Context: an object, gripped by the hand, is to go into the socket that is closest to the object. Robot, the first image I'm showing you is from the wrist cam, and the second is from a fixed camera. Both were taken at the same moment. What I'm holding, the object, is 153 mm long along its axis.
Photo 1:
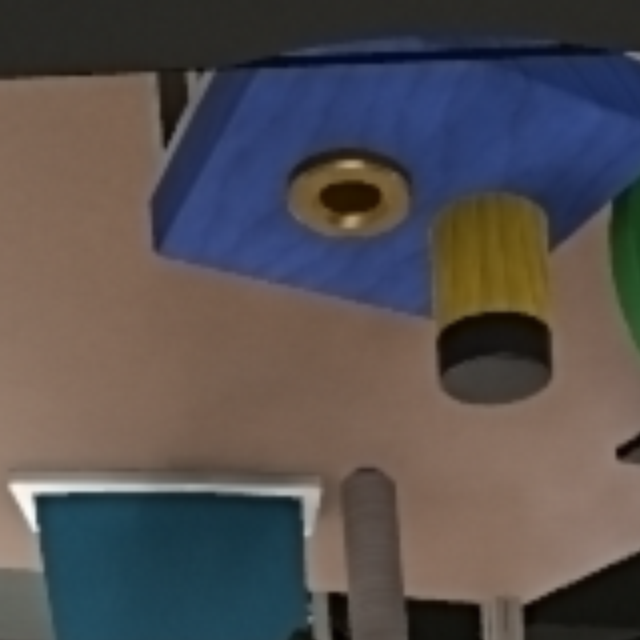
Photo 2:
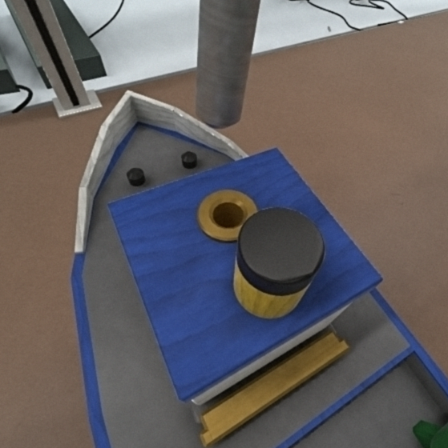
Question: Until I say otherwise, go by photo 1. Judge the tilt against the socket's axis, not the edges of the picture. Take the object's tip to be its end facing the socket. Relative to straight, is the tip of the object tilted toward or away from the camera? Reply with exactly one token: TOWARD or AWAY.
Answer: AWAY

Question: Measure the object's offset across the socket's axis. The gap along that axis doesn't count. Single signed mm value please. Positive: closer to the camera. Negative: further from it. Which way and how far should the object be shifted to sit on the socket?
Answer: 4.1

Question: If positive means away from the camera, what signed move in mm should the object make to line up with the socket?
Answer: -4.1 mm

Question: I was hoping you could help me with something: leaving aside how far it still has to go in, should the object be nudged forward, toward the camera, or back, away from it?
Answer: forward
